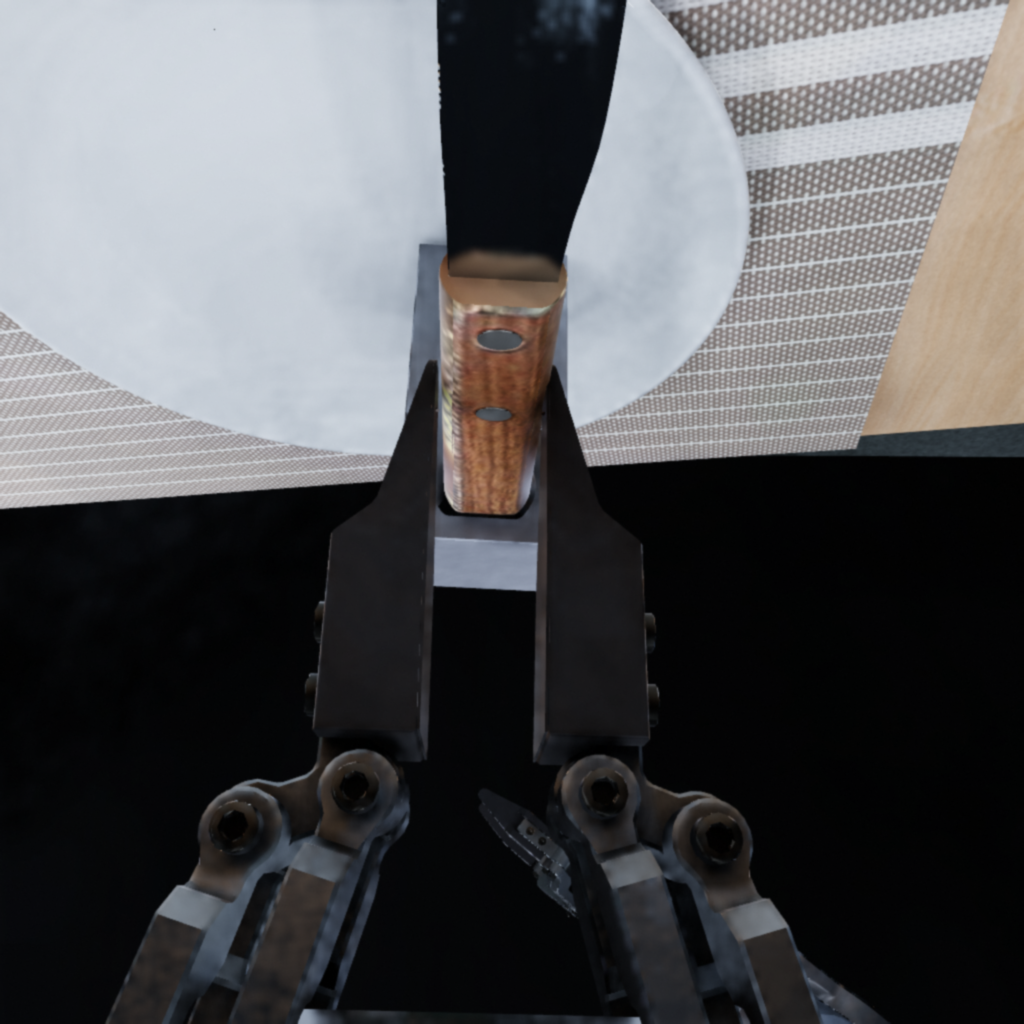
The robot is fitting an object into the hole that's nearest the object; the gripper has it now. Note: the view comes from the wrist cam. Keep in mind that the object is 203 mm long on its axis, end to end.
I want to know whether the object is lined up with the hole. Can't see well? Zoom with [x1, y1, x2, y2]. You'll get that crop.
[310, 270, 650, 610]
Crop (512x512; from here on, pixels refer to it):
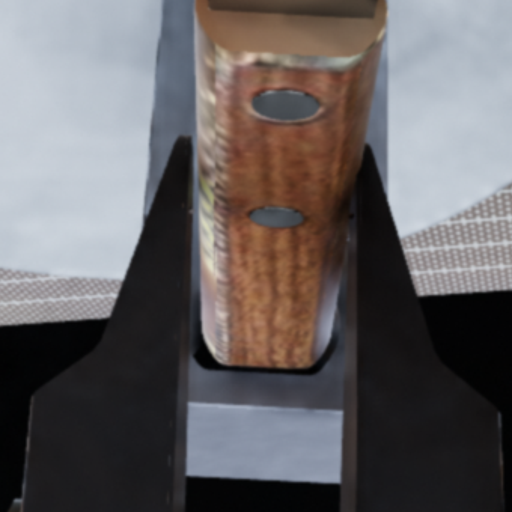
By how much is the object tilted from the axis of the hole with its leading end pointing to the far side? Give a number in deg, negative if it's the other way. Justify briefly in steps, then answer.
If it were straight, the object would be seen about 25° from end-on
It's seen about 16° from end-on
Its rear end leans 25 - 16 = 9° to the near side, so its leading end points to the far side
Answer: 9
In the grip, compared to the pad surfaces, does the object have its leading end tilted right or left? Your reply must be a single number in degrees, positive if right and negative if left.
-1
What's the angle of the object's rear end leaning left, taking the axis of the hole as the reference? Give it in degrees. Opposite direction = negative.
1
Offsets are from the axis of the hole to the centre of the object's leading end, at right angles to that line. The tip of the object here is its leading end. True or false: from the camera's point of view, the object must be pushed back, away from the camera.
True
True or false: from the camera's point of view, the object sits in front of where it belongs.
True
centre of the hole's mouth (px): [261, 321]
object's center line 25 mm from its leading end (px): [270, 281]
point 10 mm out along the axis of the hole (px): [264, 292]
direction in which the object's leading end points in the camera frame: [-0.05, 0.24, 0.97]
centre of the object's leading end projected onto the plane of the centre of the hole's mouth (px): [265, 337]
